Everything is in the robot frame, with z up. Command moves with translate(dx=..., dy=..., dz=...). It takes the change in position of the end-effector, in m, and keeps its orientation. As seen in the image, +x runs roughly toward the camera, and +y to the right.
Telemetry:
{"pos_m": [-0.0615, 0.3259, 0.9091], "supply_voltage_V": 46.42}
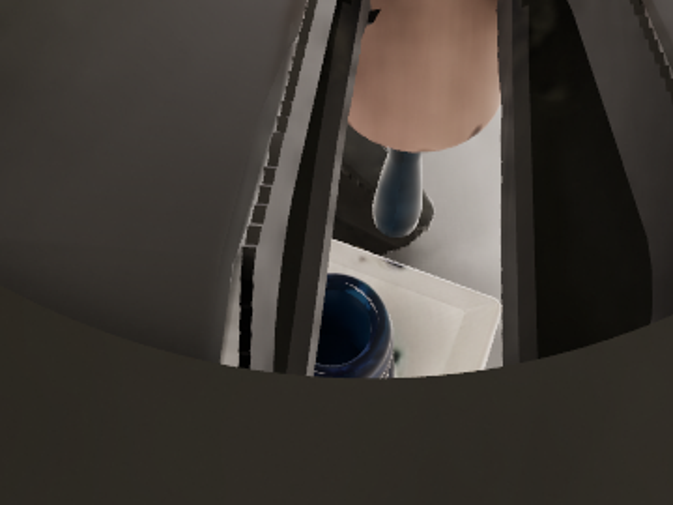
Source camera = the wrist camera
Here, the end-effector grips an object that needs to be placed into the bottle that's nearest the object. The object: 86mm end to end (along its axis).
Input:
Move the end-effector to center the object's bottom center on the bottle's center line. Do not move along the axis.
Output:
translate(dx=0.0086, dy=-0.0061, dz=0.0000)
